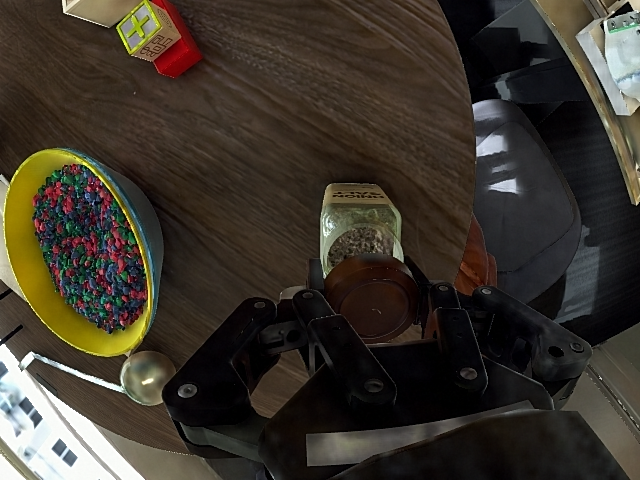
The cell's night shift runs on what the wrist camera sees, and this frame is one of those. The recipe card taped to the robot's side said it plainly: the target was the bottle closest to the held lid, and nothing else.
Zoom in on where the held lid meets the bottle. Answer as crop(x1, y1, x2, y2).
crop(270, 170, 480, 380)
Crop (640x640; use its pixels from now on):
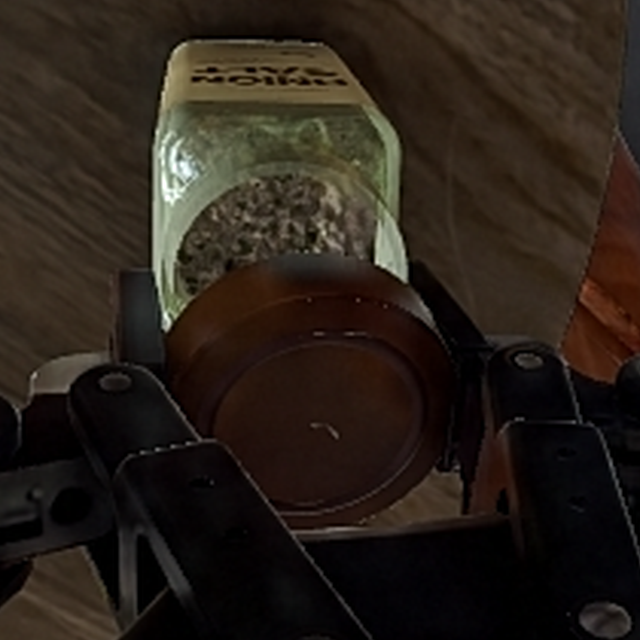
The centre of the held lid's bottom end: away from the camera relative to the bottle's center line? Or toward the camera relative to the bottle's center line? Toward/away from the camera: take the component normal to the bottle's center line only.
Away
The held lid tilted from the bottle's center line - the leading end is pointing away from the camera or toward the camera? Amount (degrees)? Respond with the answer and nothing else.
Toward, 8°
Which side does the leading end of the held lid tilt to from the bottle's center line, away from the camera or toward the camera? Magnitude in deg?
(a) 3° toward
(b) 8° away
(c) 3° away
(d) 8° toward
d
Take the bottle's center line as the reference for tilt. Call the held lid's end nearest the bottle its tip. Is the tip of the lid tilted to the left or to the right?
The tip is tilted to the left.
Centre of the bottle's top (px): (285, 281)
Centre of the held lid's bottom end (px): (299, 379)
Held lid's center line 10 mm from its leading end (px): (311, 419)
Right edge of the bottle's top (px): (407, 257)
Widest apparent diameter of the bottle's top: 247 px
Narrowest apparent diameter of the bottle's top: 227 px
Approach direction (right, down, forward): [0.05, -0.33, 0.94]
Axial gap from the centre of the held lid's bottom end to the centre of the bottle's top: 0.73 cm
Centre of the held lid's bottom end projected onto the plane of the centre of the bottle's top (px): (295, 357)
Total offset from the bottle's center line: 1.35 cm
